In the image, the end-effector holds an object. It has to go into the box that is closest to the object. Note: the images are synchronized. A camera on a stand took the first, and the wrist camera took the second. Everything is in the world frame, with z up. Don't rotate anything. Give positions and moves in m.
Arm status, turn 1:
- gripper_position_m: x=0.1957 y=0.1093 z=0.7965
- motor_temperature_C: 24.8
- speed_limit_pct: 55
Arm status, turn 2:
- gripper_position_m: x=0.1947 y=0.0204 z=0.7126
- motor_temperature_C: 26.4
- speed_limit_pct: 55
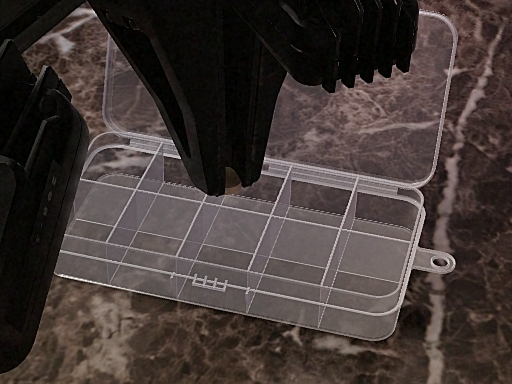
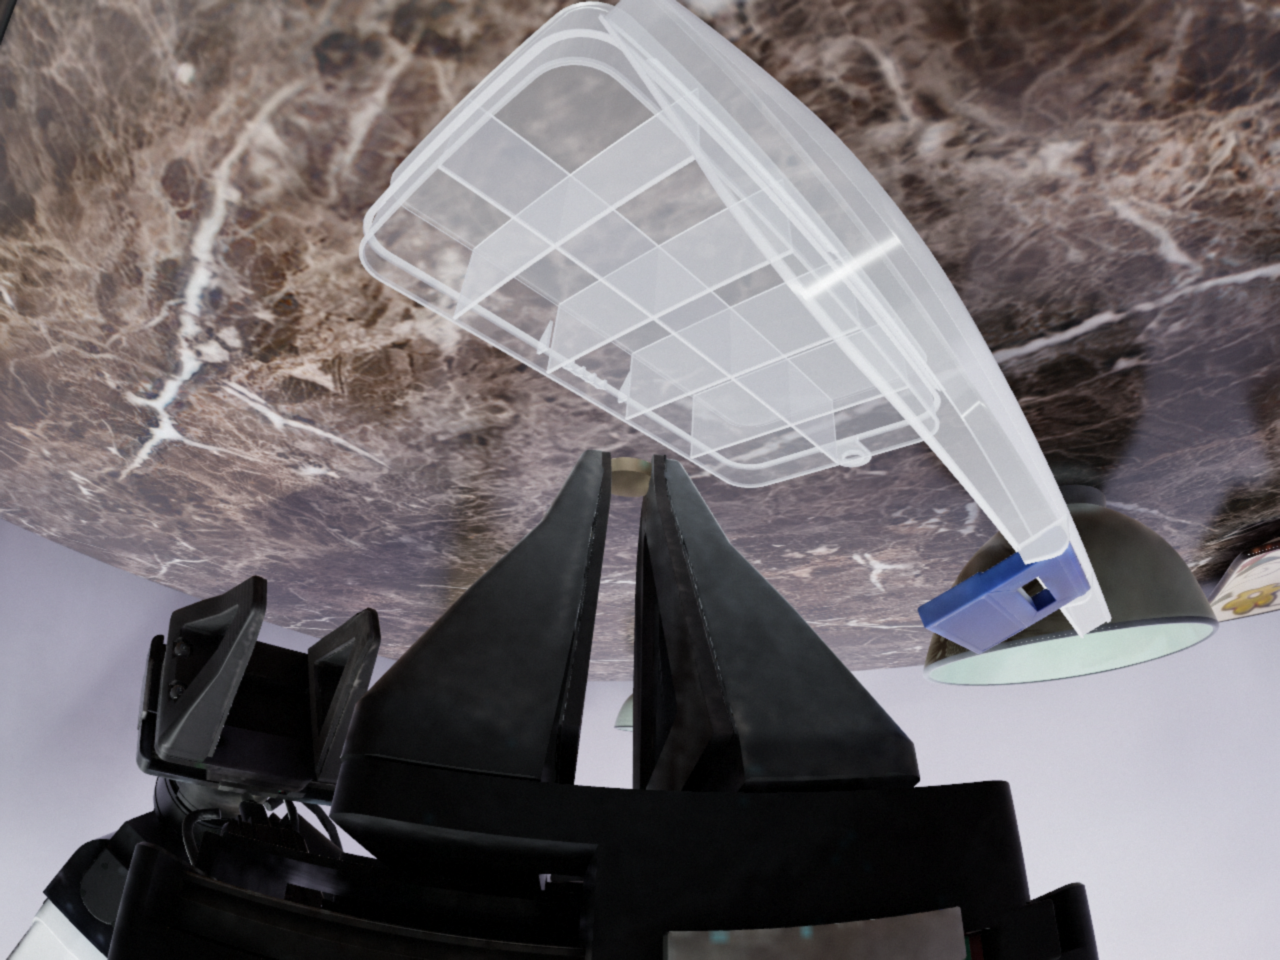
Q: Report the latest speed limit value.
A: 55%
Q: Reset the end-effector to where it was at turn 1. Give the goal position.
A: x=0.1957 y=0.1093 z=0.7965
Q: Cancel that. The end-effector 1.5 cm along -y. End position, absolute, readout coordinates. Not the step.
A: x=0.1947 y=0.0054 z=0.7126
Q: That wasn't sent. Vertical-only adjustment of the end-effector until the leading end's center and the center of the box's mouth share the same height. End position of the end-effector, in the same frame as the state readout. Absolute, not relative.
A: x=0.1947 y=0.0204 z=0.6913
